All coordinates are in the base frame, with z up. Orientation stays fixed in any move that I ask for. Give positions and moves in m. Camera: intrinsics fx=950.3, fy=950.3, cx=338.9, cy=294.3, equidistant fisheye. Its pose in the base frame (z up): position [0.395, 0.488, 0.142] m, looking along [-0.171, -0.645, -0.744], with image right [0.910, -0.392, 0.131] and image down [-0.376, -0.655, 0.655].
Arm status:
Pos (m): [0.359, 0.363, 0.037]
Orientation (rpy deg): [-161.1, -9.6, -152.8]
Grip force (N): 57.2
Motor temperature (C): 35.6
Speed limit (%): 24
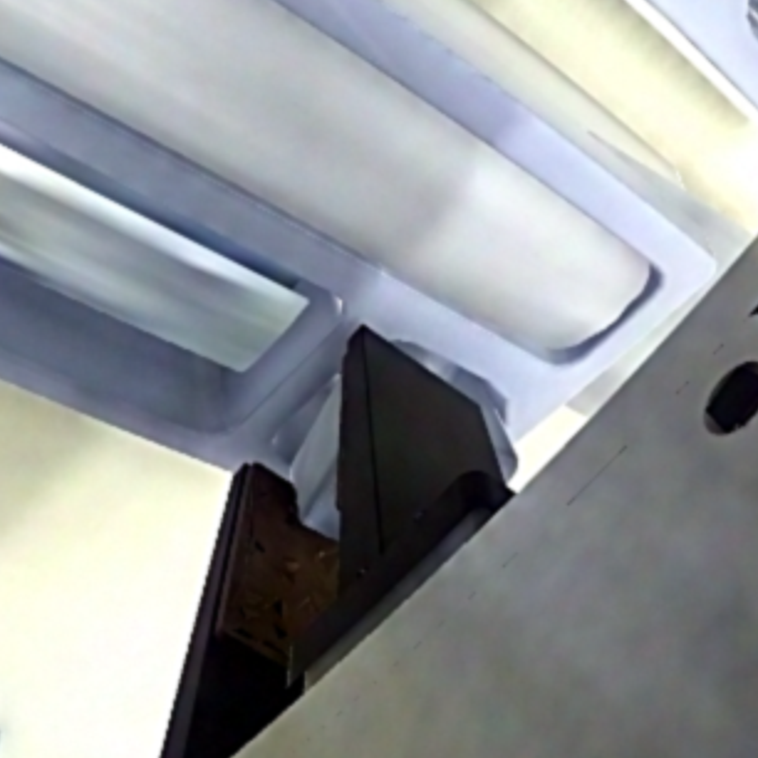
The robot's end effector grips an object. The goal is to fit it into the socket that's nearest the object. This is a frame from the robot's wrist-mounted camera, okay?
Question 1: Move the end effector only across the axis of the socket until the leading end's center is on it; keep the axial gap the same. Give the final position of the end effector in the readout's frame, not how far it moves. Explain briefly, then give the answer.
Now at [0.359, 0.363, 0.037]
Move by [0.000, -0.003, 0.000]
x: 0.359 + 0.000 = 0.359
y: 0.363 - 0.003 = 0.360
z: 0.037 + 0.000 = 0.037
So: [0.359, 0.360, 0.037]

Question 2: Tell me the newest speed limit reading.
24%

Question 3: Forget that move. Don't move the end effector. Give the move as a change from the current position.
[0.000, 0.000, 0.000]
